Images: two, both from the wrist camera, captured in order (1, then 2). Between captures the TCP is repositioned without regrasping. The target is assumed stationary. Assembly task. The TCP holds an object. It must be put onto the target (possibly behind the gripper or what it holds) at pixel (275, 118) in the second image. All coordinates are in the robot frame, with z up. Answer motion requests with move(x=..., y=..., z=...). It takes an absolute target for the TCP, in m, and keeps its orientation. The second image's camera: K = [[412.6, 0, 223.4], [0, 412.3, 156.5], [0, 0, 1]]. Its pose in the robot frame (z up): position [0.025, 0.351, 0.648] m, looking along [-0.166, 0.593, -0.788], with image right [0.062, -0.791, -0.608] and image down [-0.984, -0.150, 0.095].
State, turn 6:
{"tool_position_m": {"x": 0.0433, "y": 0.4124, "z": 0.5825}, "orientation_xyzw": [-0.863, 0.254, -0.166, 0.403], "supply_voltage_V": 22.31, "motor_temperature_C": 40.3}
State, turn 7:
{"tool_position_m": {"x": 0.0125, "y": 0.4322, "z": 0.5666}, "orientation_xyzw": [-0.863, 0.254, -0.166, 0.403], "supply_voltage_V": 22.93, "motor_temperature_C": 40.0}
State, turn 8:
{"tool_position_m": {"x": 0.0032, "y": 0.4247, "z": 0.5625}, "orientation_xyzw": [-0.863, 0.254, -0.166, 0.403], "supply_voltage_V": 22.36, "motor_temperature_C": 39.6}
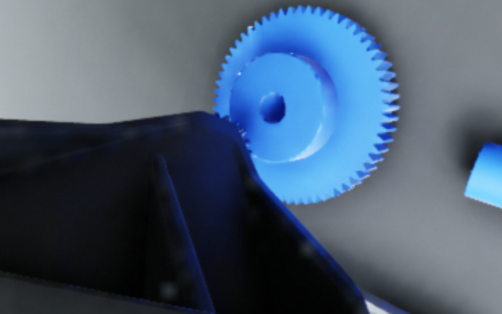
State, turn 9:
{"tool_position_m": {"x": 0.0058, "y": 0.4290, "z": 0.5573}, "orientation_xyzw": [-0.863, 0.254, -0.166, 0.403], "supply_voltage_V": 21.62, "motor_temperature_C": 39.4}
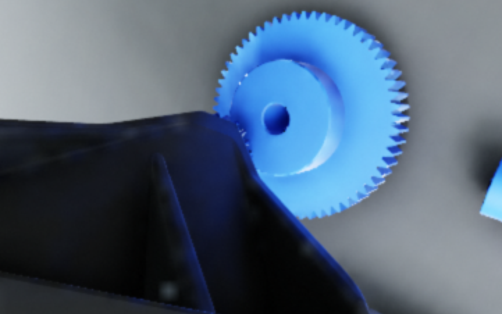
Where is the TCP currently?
{"x": 0.0058, "y": 0.4290, "z": 0.5573}
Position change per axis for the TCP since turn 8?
{"x": 0.0026, "y": 0.0043, "z": -0.0052}
